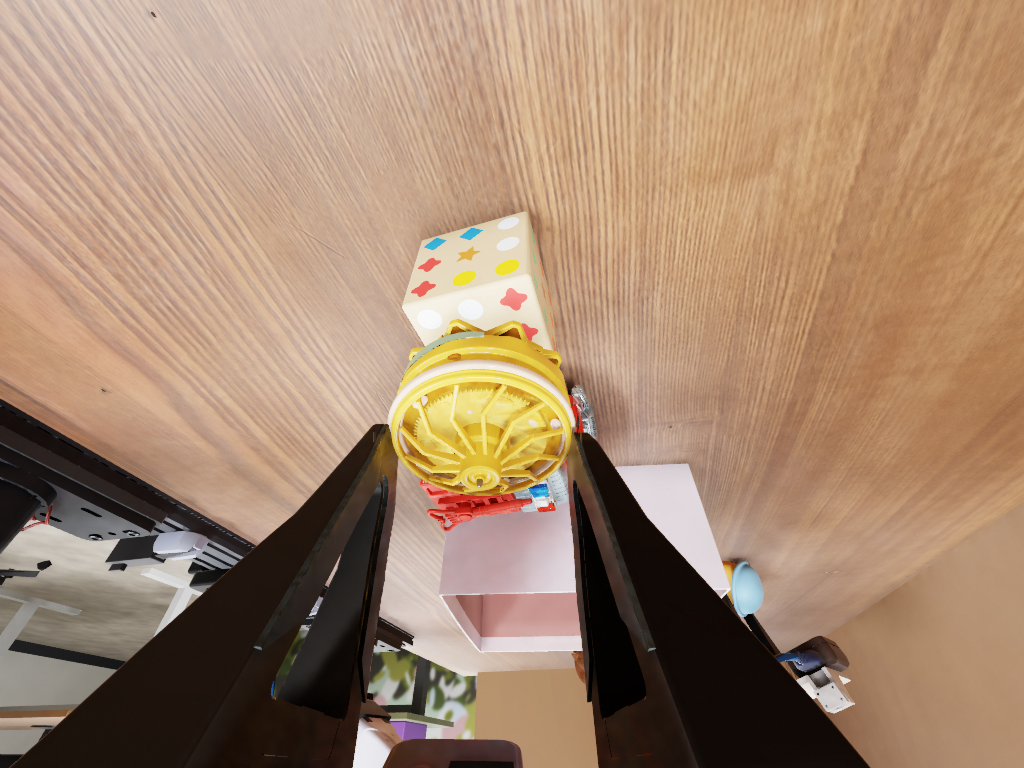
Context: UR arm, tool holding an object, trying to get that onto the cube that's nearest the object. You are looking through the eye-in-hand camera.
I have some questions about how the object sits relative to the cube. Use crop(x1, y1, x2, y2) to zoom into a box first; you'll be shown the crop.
crop(190, 60, 720, 590)
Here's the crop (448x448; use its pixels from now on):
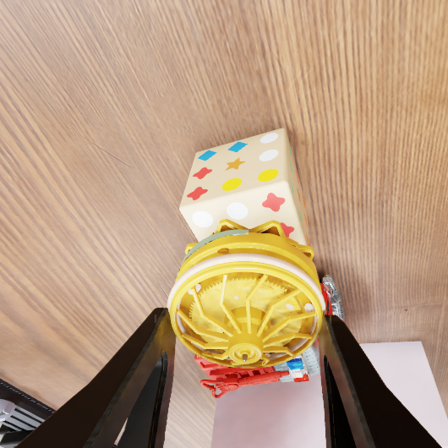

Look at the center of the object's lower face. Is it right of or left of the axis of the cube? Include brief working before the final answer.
Leading end at (250, 273), cube at (250, 238)
Gap along the axis ≈ 35.4 mm
Pushed straight on, it lands at (253, 214)
Its miss has a component of 2.1 px right
Scale that way ≈ 2.2 px/mm
Offset = 2.1 / 2.2 = 1.0 mm
So: right

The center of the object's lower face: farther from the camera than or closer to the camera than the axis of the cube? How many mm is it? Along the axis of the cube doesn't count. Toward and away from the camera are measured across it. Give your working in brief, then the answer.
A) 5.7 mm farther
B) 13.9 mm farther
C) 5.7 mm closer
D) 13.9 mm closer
Leading end at (250, 273), cube at (250, 238)
Gap along the axis ≈ 35.4 mm
Pushed straight on, it lands at (253, 214)
Its miss has a component of 23.7 px closer to the camera
Scale that way ≈ 1.71 px/mm
Offset = 23.7 / 1.71 = 13.9 mm
So: D

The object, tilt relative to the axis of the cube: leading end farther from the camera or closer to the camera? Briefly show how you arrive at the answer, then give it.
Leading end at (250, 273)
30 mm back along its center line: (246, 337)
If it were straight, that would be at (246, 344)
The difference has a component of 5.9 px closer to the camera
At about 1.73 px/mm, that's 5.9 / 1.73 = 3.4 mm
Its back end leans asin(3.4 / 30) = 7° that way, so its leading end points farther from the camera
So: farther
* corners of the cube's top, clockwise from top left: (177, 209), (287, 181), (312, 263), (221, 281)
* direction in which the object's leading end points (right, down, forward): [-0.01, -0.65, 0.76]
